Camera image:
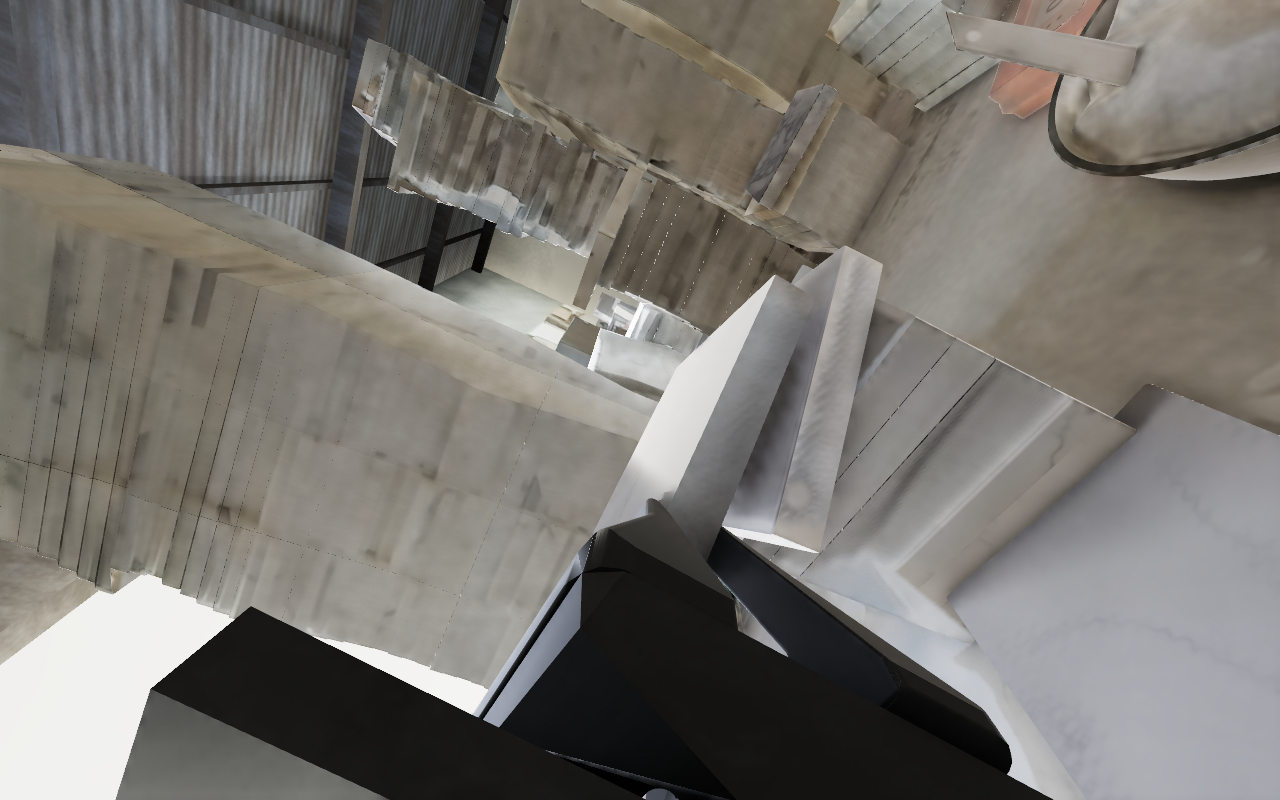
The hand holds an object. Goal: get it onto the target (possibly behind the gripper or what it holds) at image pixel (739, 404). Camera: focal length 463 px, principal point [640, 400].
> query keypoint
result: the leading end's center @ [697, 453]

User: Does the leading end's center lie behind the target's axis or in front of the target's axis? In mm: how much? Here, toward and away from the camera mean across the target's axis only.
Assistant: 9.3 mm in front
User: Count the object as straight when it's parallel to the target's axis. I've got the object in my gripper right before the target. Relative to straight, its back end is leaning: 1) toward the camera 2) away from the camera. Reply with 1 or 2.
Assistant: 2
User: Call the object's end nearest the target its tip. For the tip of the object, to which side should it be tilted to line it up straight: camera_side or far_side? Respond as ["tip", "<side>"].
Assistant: ["tip", "far_side"]
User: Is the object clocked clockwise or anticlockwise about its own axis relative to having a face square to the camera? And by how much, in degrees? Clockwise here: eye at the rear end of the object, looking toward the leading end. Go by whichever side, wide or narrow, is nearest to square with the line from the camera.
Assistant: 18° anticlockwise
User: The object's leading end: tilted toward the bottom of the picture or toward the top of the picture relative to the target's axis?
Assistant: Down
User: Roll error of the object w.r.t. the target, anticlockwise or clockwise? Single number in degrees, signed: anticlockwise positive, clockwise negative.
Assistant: 3
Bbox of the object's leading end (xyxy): [611, 293, 817, 602]
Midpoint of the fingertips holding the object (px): [671, 527]
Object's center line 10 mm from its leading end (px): [674, 440]
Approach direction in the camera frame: [0.91, 0.39, 0.16]
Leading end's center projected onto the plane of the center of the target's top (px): [722, 463]
